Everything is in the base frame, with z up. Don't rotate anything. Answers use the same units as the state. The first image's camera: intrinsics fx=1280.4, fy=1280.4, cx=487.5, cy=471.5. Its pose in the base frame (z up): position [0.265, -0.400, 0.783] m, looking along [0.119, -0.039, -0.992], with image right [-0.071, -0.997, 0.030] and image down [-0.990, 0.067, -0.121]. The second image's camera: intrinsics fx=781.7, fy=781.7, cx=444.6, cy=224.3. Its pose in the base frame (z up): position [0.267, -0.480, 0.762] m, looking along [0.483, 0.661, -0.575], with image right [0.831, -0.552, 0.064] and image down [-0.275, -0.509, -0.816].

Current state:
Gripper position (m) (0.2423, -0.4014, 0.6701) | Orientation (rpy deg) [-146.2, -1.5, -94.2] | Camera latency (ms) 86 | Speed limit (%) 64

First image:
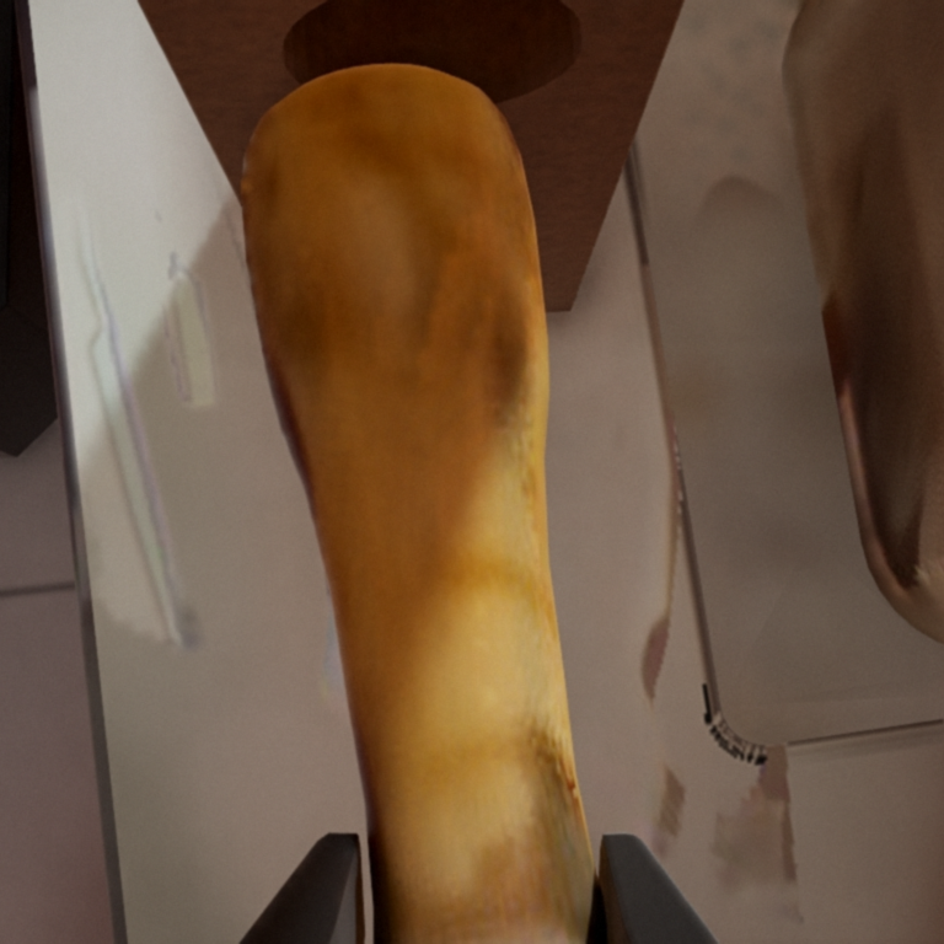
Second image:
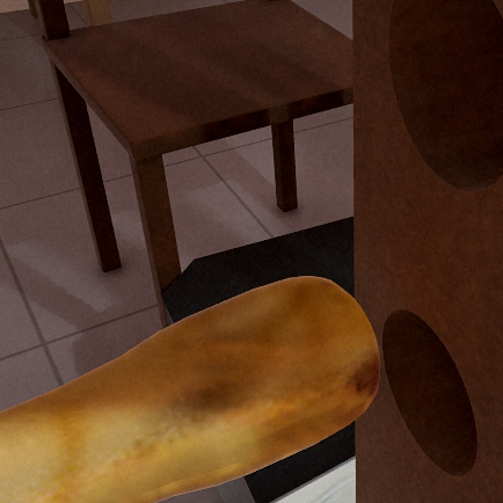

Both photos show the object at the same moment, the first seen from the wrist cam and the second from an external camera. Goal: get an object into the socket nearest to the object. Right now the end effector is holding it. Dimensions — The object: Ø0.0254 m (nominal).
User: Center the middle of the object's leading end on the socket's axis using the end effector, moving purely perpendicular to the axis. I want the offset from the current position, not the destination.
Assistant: (0.0000, -0.0063, -0.0135)
